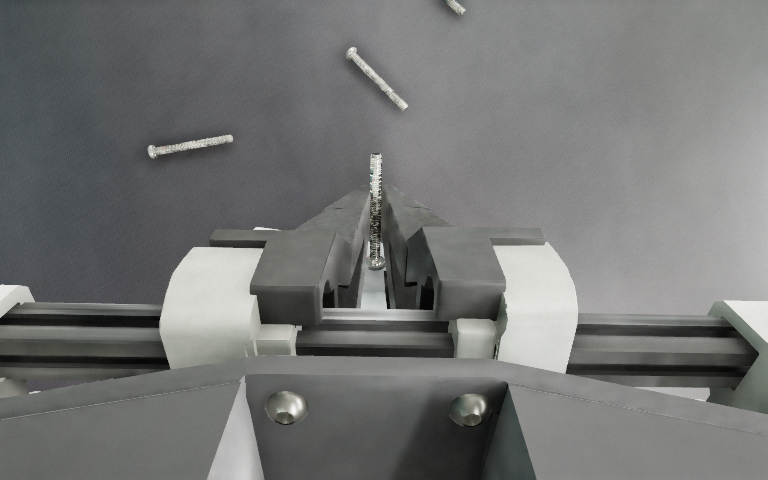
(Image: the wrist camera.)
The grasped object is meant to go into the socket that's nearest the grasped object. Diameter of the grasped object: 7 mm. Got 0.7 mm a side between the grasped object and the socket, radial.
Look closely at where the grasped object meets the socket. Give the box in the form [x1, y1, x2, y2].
[330, 190, 440, 300]
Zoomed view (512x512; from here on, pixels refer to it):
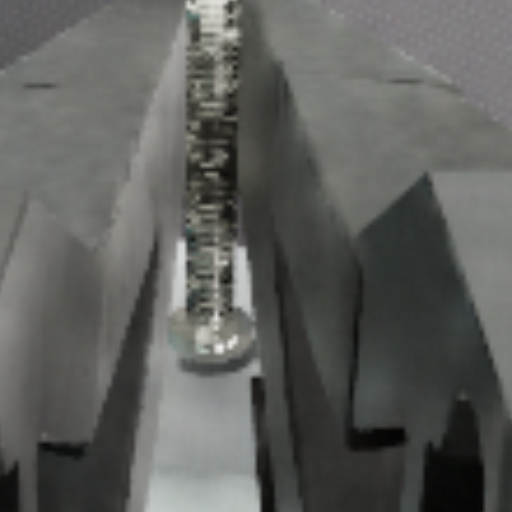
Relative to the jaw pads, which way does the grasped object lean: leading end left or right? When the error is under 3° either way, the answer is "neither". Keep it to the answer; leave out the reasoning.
neither
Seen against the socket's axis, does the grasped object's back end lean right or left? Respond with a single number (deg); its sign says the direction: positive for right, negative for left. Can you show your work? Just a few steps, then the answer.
Leading end at (209, 350)
20 mm back along its center line: (212, 123)
If it were straight, that would be at (211, 125)
The difference has a component of 0.9 px right
At about 13.17 px/mm, that's 0.9 / 13.17 = 0.1 mm
Its back end leans asin(0.1 / 20) = 0° that way
Final answer: 0
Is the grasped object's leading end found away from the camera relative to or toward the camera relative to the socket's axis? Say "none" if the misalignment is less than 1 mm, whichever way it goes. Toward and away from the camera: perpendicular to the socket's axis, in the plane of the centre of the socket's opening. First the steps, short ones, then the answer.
Leading end at (209, 350), socket at (208, 348)
Gap along the axis ≈ 2.3 mm
Pushed straight in, it lands at (209, 374)
Its miss has a component of 25.6 px toward the camera
Scale that way ≈ 6.47 px/mm
Offset = 25.6 / 6.47 = 4.0 mm
Final answer: toward
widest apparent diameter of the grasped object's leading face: 86 px
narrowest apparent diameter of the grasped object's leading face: 44 px
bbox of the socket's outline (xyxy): [158, 322, 259, 375]
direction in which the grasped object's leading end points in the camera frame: [-0.02, 0.89, 0.46]
